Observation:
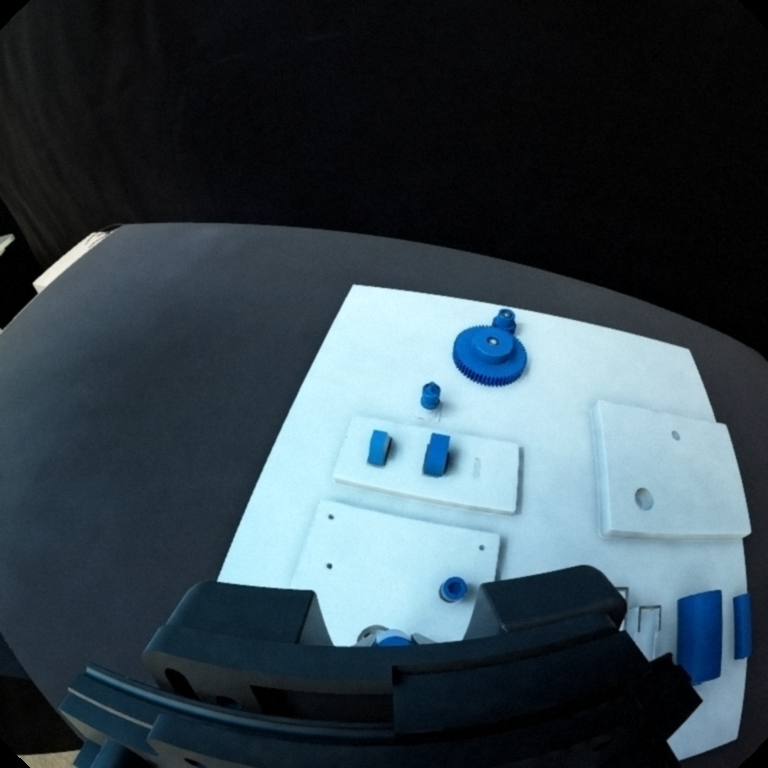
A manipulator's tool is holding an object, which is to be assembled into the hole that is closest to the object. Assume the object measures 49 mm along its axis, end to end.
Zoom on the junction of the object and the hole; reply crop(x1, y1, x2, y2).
crop(320, 590, 430, 700)
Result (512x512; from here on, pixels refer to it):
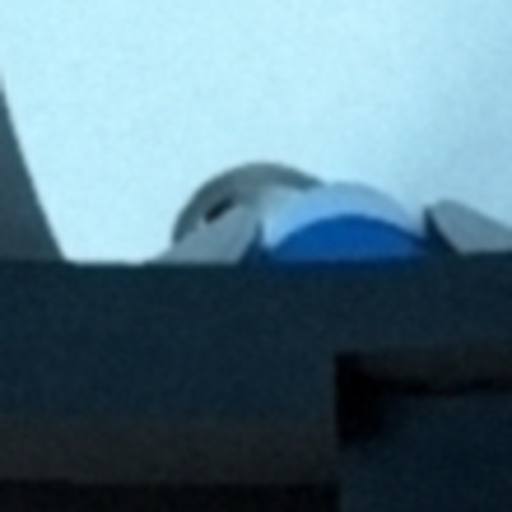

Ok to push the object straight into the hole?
Not yet. Tilt the object's rear end 4 degrees toward the top of the picture, pivoting on its leading end. Shift the object 8.6 mm left and 1.0 mm toward the bottom of the picture. Then push it straight in.

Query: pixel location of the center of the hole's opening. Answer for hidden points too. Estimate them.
(267, 254)

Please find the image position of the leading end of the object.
(343, 250)

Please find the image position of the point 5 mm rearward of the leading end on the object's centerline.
(344, 255)

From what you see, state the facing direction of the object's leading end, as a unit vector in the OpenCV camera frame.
[0.02, 0.58, 0.81]

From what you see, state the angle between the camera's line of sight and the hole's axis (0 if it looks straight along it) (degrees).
3 degrees

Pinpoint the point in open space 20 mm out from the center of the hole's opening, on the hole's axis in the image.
(258, 260)

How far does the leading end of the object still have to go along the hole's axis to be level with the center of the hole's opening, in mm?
Can't tell exactly from nearly end-on: probably 0 to 19 mm. A look from the side would help.

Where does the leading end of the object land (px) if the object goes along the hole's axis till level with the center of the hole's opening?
(343, 246)

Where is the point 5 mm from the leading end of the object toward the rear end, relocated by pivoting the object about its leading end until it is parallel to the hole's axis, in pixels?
(343, 252)

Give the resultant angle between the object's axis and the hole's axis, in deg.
4 degrees
